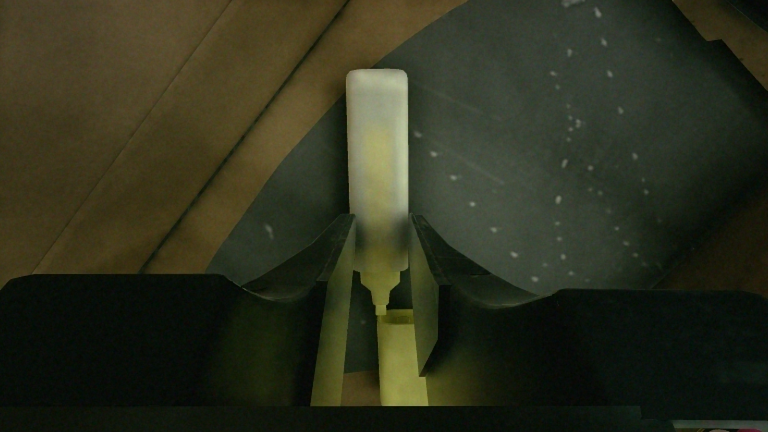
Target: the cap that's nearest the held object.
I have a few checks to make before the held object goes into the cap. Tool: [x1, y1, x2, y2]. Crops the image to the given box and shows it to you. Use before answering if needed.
[290, 220, 450, 380]
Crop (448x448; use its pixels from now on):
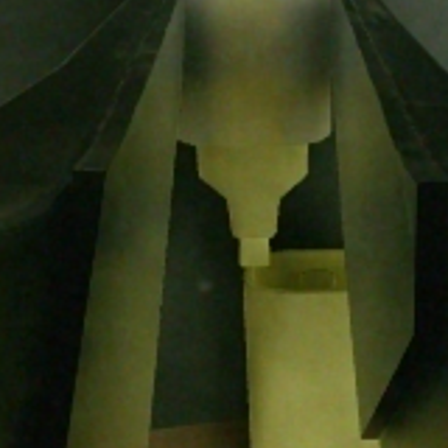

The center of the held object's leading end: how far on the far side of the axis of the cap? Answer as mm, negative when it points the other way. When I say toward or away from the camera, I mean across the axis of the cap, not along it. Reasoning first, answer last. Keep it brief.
Leading end at [254, 264], cap at [318, 269]
Gap along the axis ≈ 2.2 mm
Pushed straight in, it lands at [255, 278]
Its miss has a component of 6.5 px closer to the camera
Scale that way ≈ 2.83 px/mm
Offset = 6.5 / 2.83 = 2.3 mm
Final answer: -2.3

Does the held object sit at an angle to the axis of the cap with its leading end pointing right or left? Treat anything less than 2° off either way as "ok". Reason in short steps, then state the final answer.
Leading end at [254, 264]
30 mm back along its center line: [251, 82]
If it were straight, that would be at [248, 78]
The difference has a component of 3.7 px right
At about 6.69 px/mm, that's 3.7 / 6.69 = 0.6 mm
Its tail end leans asin(0.6 / 30) = 1° that way, so its leading end points left
Final answer: ok
